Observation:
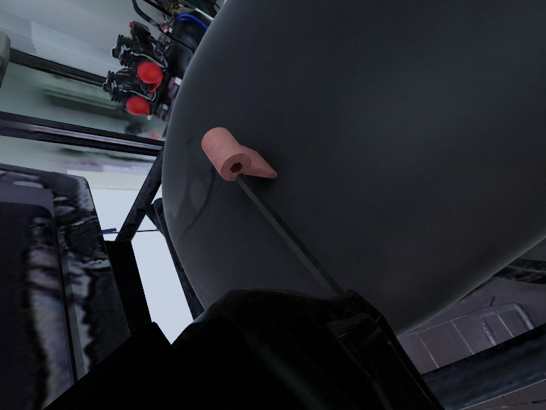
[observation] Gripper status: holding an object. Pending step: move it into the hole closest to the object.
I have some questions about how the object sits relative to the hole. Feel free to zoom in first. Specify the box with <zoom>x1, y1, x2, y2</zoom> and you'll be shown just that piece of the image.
<zoom>190, 140, 290, 240</zoom>
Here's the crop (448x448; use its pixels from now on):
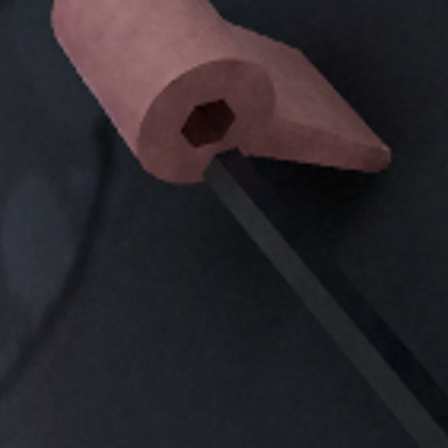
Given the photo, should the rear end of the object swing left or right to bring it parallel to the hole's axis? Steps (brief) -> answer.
Leading end at [224, 168]
30 mm back along its center line: [381, 359]
If it were straight, that would be at [370, 366]
The difference has a component of 12.6 px right
At about 10.62 px/mm, that's 12.6 / 10.62 = 1.2 mm
Its rear end leans asin(1.2 / 30) = 2° that way, so its leading end points left
Final answer: Left
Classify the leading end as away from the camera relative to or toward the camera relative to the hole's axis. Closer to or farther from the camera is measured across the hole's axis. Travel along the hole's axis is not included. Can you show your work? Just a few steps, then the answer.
Leading end at [224, 168], hole at [208, 123]
Gap along the axis ≈ 4.2 mm
Pushed straight in, it lands at [206, 144]
Its miss has a component of 15.3 px away from the camera
Scale that way ≈ 6.32 px/mm
Offset = 15.3 / 6.32 = 2.4 mm
Final answer: Away
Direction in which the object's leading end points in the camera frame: [-0.56, -0.65, 0.51]
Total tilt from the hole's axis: 2°
